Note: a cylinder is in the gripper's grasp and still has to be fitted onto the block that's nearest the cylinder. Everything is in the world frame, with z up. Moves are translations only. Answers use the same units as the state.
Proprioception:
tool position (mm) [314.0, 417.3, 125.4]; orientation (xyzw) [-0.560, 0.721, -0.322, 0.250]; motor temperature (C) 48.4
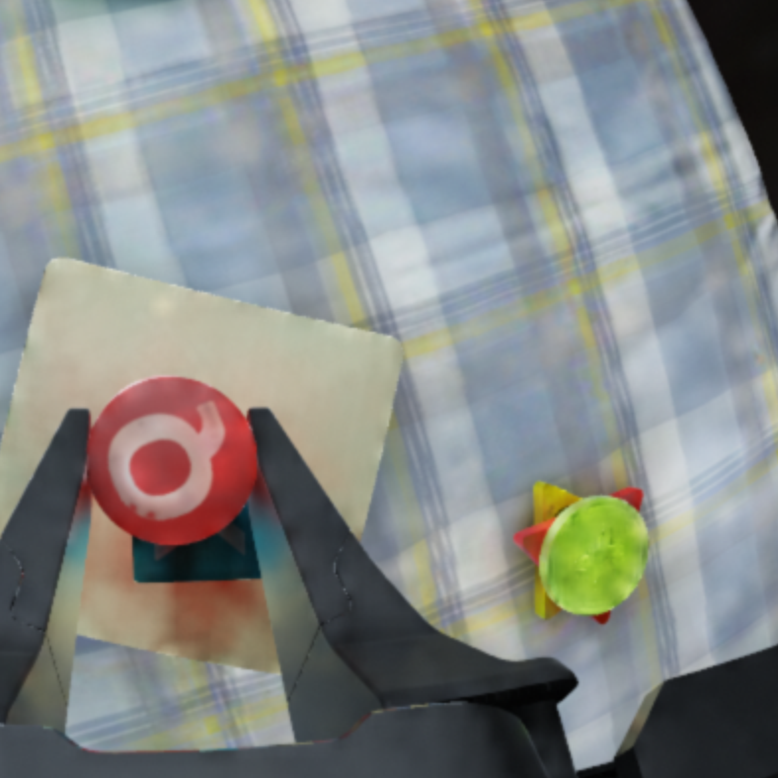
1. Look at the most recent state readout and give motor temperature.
48.4 C
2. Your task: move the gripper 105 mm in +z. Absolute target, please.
[314.0, 417.3, 230.4]
